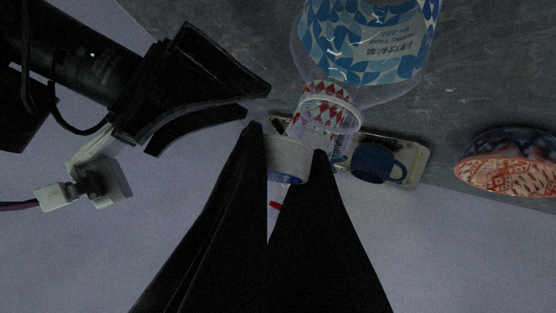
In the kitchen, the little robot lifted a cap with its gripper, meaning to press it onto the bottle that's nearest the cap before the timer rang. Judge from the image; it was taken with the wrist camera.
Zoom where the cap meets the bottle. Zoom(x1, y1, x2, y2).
zoom(180, 70, 380, 270)
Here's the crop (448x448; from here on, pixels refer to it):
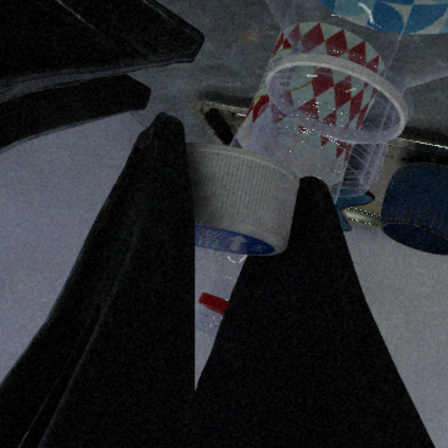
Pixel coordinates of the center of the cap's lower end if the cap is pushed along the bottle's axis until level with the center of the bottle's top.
(236, 148)
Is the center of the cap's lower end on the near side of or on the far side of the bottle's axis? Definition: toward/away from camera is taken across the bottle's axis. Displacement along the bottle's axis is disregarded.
Far side
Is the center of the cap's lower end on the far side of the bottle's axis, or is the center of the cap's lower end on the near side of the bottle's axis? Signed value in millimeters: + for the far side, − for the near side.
4.4
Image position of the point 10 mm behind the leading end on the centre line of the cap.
(217, 217)
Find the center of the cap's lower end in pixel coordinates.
(226, 171)
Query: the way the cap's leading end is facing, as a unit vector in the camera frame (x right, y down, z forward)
[0.18, -0.95, 0.26]
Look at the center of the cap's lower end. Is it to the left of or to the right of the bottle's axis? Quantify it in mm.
Left, 14.6 mm
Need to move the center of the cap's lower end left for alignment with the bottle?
No
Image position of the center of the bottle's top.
(305, 169)
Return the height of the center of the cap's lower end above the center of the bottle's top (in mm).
5.4 mm
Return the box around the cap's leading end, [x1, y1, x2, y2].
[155, 142, 299, 194]
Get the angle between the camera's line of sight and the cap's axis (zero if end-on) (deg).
72°
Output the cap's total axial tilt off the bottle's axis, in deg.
13°
